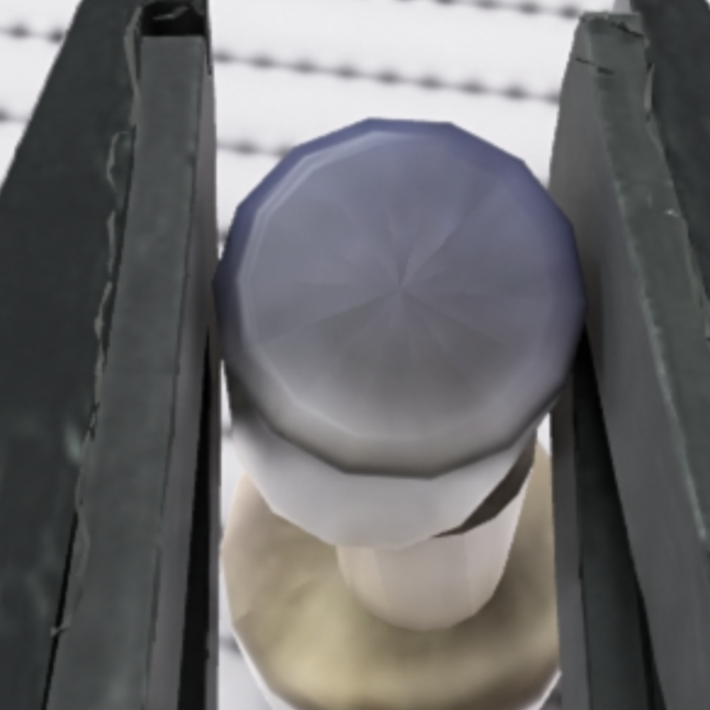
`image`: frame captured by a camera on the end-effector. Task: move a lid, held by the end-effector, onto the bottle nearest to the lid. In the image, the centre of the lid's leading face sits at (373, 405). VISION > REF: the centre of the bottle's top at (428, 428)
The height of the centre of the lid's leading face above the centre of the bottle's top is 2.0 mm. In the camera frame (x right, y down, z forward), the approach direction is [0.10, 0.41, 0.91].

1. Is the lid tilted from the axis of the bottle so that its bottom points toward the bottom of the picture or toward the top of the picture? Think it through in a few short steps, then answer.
Bottom at (373, 405)
30 mm back along its center line: (392, 323)
If it were straight, that would be at (364, 226)
The difference has a component of 95.8 px toward the bottom of the picture
At about 23.46 px/mm, that's 95.8 / 23.46 = 4.1 mm
Its top leans asin(4.1 / 30) = 8° that way, so its bottom points toward the top of the picture
Answer: up
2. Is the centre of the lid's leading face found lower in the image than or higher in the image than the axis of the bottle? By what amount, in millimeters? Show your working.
Bottom at (373, 405), bottle at (428, 428)
Gap along the axis ≈ 2.0 mm
Pushed straight on, it lands at (373, 414)
Its miss has a component of 15.1 px toward the top of the picture
Scale that way ≈ 17.94 px/mm
Offset = 15.1 / 17.94 = 0.8 mm
Answer: 0.8 mm higher
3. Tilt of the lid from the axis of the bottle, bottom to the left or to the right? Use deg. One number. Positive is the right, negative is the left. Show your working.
Bottom at (373, 405)
30 mm back along its center line: (392, 323)
If it were straight, that would be at (364, 226)
The difference has a component of 23.6 px to the right
At about 24.55 px/mm, that's 23.6 / 24.55 = 1.0 mm
Its top leans asin(1.0 / 30) = 2° that way, so its bottom points to the left
Answer: -2
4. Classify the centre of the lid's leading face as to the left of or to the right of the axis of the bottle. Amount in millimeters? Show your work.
Bottom at (373, 405), bottle at (428, 428)
Gap along the axis ≈ 2.0 mm
Pushed straight on, it lands at (373, 414)
Its miss has a component of 54.2 px to the left
Scale that way ≈ 18.25 px/mm
Offset = 54.2 / 18.25 = 3.0 mm
Answer: 3.0 mm left
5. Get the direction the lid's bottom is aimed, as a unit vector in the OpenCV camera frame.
[0.07, 0.28, 0.96]
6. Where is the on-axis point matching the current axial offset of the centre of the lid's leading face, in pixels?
(428, 419)
